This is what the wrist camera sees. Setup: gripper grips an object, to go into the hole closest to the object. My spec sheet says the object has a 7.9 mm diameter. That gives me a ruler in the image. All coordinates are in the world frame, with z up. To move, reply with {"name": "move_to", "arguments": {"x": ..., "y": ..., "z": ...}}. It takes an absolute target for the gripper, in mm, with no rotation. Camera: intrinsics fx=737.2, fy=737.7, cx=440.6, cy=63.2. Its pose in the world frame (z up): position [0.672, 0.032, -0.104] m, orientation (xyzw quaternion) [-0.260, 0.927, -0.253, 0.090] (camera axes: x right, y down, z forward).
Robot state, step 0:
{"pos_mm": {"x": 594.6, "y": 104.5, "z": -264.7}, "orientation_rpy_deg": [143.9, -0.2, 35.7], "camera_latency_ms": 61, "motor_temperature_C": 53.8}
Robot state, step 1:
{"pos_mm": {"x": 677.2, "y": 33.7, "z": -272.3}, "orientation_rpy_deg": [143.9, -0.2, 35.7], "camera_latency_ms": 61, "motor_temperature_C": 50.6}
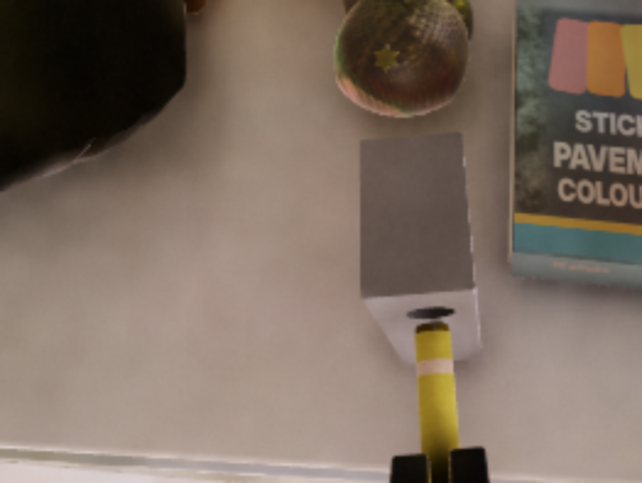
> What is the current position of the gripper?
{"x": 677.2, "y": 33.7, "z": -272.3}
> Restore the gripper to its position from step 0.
{"name": "move_to", "arguments": {"x": 594.6, "y": 104.5, "z": -264.7}}
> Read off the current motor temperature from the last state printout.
50.6 C
